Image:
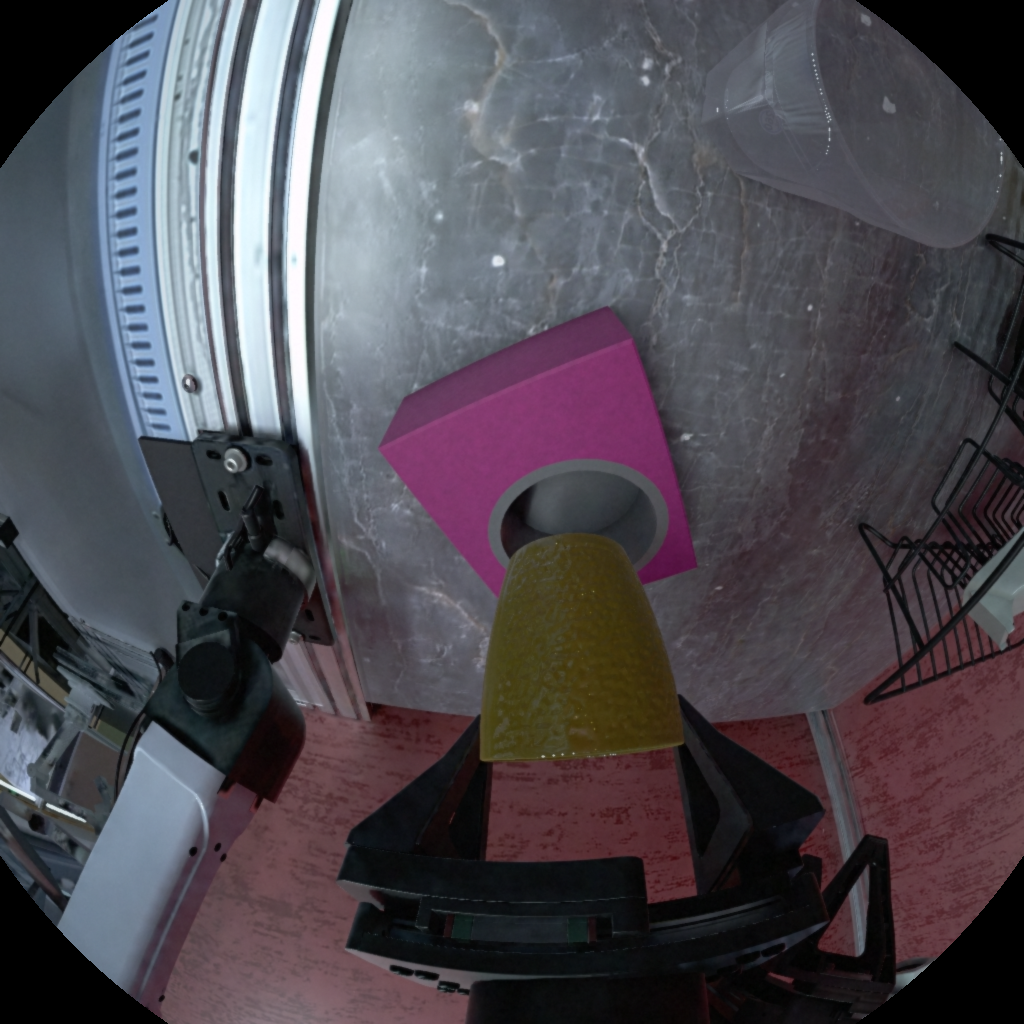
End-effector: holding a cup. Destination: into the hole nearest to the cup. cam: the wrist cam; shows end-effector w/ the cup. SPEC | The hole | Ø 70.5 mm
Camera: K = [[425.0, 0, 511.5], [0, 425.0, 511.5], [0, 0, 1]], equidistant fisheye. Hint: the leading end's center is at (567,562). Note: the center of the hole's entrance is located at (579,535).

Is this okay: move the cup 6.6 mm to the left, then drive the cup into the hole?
No. That move goes the wrong way. Tilt the cup's back end 15 degrees toward the viewer, pivoting on its leading end. Move the cup 6.6 mm to the right. Then push it straight in.
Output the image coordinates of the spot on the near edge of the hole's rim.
(572,471)
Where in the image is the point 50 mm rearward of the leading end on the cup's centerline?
(577,679)
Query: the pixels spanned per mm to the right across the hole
2.2
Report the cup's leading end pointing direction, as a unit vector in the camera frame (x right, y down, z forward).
[-0.02, -0.82, 0.57]
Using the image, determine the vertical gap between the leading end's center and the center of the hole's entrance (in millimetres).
14.9 mm
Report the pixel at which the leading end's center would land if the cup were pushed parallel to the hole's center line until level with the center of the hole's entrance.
(565,537)
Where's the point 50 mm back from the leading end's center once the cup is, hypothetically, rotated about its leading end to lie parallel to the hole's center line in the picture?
(576,668)
